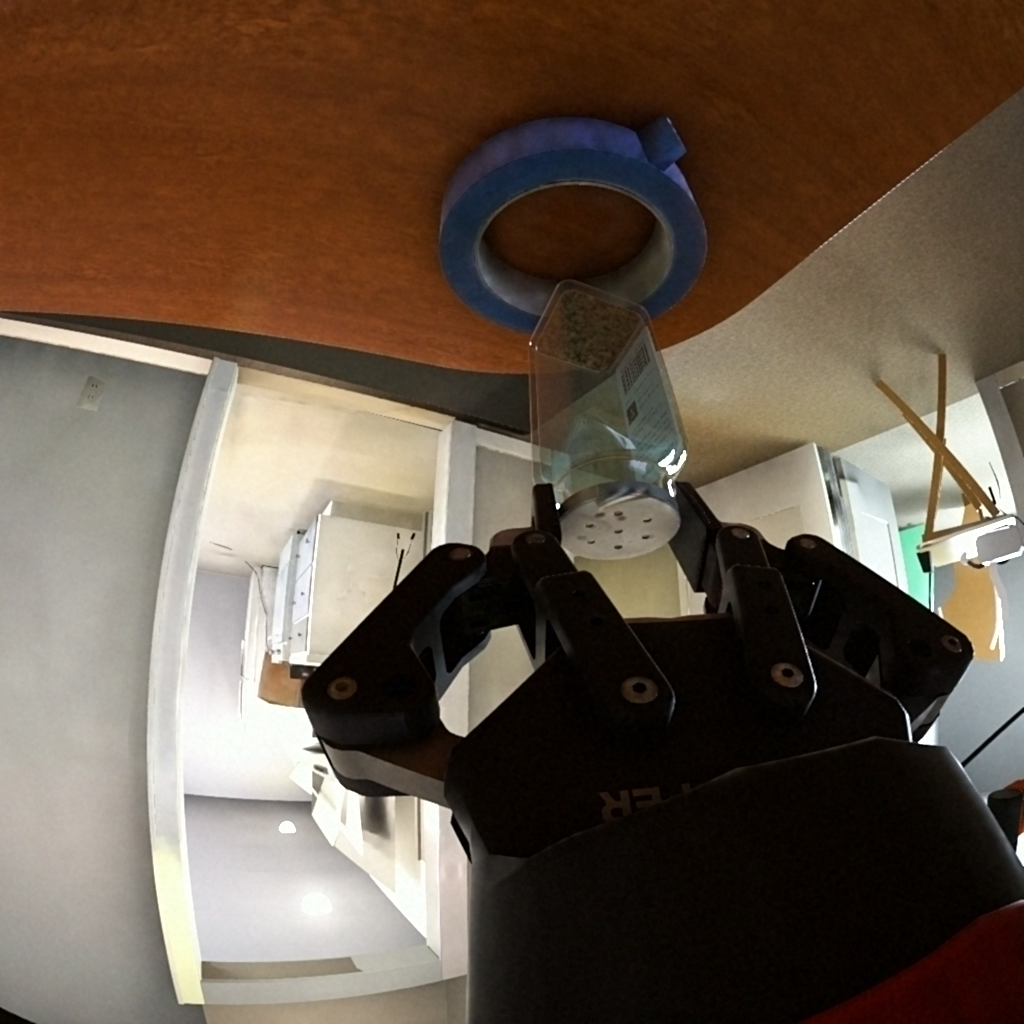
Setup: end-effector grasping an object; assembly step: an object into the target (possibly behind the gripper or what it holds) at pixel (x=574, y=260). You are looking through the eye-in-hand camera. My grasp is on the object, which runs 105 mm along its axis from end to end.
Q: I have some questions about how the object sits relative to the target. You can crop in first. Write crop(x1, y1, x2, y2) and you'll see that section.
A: crop(350, 20, 940, 610)
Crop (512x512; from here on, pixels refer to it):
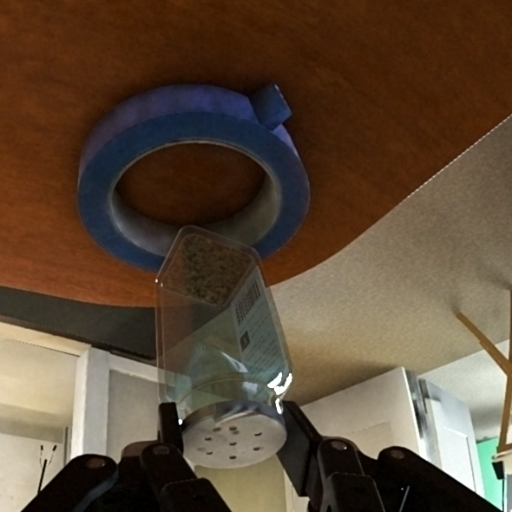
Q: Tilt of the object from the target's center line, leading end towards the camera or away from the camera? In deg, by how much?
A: 14 degrees away
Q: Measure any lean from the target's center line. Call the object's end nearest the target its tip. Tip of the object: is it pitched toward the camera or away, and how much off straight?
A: Away, 14°
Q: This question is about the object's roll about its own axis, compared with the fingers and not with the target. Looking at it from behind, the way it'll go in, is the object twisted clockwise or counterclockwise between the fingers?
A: clockwise
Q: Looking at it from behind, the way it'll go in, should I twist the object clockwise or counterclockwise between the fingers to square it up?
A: counterclockwise
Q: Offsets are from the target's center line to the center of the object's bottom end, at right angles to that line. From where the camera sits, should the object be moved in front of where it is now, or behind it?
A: in front
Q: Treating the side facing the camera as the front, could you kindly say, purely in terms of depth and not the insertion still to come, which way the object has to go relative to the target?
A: Toward the front
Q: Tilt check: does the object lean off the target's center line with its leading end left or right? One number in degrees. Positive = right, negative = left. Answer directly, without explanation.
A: -2
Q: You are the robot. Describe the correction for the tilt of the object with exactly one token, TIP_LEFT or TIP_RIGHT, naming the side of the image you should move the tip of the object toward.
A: TIP_RIGHT
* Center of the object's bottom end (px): x=205, y=265
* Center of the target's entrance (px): x=195, y=208
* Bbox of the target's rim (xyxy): [111, 142, 276, 259]
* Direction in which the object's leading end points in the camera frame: [0.01, -0.84, 0.55]
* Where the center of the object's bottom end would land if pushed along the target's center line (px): x=203, y=253
